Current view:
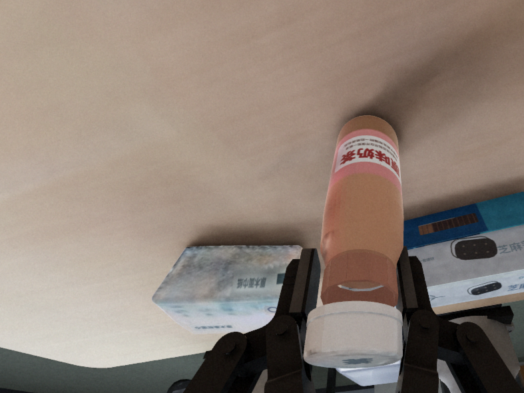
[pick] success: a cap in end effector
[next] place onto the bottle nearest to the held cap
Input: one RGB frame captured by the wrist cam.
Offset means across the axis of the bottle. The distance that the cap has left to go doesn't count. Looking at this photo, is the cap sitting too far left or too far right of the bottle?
It's sitting too far left.
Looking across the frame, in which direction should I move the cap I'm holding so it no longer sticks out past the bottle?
To the right.
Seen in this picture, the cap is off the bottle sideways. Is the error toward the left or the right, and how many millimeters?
Toward the left, 1.8 mm
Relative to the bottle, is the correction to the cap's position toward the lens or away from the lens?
Toward the lens
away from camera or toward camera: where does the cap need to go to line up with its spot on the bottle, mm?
toward camera, 2.6 mm
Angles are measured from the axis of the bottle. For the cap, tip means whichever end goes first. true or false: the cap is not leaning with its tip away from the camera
true
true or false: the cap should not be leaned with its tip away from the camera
false
